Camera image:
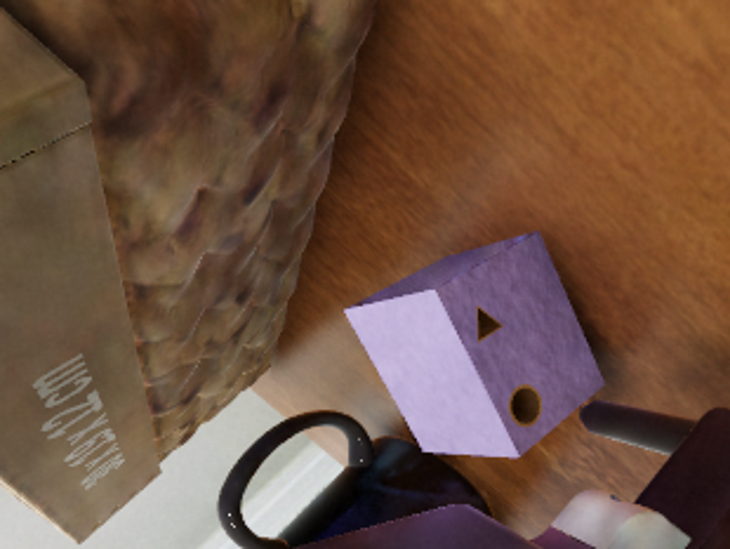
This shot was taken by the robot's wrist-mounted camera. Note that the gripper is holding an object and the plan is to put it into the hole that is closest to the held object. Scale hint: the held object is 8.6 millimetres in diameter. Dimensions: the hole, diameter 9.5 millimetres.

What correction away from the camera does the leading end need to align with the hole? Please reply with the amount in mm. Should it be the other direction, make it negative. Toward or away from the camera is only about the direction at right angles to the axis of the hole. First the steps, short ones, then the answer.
Leading end at (588, 414), hole at (525, 405)
Gap along the axis ≈ 16.9 mm
Pushed straight in, it lands at (544, 414)
Its miss has a component of 19.1 px further from the camera
Scale that way ≈ 2.88 px/mm
Offset = 19.1 / 2.88 = 6.6 mm
Answer: -6.6
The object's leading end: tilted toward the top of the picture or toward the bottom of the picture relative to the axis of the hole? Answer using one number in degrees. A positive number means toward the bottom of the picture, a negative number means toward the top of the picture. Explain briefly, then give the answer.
Leading end at (588, 414)
30 mm back along its center line: (658, 432)
If it were straight, that would be at (680, 414)
The difference has a component of 17.1 px toward the bottom of the picture
At about 4.49 px/mm, that's 17.1 / 4.49 = 3.8 mm
Its rear end leans asin(3.8 / 30) = 7° that way, so its leading end points toward the top of the picture
Answer: -7
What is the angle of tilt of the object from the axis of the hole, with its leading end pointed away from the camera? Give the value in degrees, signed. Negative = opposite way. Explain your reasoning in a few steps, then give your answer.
Leading end at (588, 414)
30 mm back along its center line: (658, 432)
If it were straight, that would be at (680, 414)
The difference has a component of 18.8 px nearer to the camera
At about 2.84 px/mm, that's 18.8 / 2.84 = 6.6 mm
Its rear end leans asin(6.6 / 30) = 13° that way, so its leading end points further from the camera
Answer: 13
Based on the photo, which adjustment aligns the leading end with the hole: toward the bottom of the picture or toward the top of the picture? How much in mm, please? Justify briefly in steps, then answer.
Leading end at (588, 414), hole at (525, 405)
Gap along the axis ≈ 16.9 mm
Pushed straight in, it lands at (544, 414)
Its miss has a component of 9.4 px toward the bottom of the picture
Scale that way ≈ 3.72 px/mm
Offset = 9.4 / 3.72 = 2.5 mm
Answer: 2.5 mm up
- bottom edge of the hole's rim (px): (525, 423)
